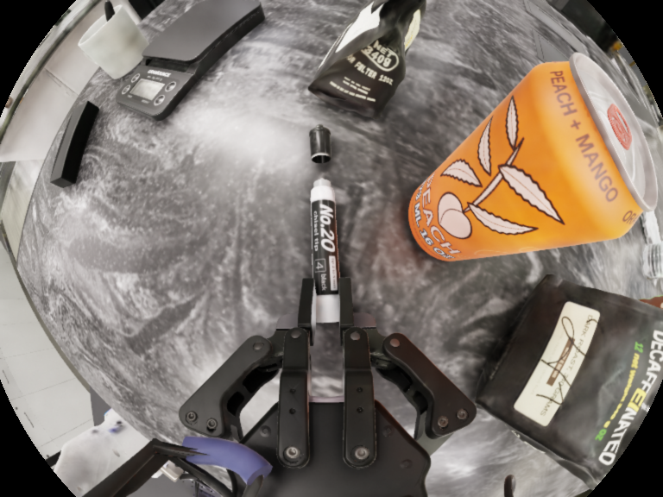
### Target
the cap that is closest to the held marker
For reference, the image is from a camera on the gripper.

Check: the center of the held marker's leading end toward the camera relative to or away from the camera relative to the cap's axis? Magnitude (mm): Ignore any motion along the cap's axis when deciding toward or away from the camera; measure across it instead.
away, 0.1 mm
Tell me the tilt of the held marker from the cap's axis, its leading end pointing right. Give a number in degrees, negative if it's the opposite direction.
1
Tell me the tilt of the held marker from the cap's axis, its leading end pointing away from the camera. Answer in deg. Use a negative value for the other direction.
7
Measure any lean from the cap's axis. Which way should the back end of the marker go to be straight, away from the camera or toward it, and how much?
Away from the camera, 7 degrees.
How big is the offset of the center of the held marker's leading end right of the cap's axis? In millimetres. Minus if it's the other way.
-0.2
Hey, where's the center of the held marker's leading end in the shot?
(322,178)
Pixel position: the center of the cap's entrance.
(321,159)
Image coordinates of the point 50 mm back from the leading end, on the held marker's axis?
(324,243)
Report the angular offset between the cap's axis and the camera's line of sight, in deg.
63°
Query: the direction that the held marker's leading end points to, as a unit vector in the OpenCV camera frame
[-0.05, -0.98, 0.21]
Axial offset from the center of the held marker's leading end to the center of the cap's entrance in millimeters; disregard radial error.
15.9 mm
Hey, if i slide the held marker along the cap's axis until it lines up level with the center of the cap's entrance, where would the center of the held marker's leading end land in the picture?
(321,159)
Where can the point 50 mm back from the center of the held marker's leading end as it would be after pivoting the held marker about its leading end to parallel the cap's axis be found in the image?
(325,244)
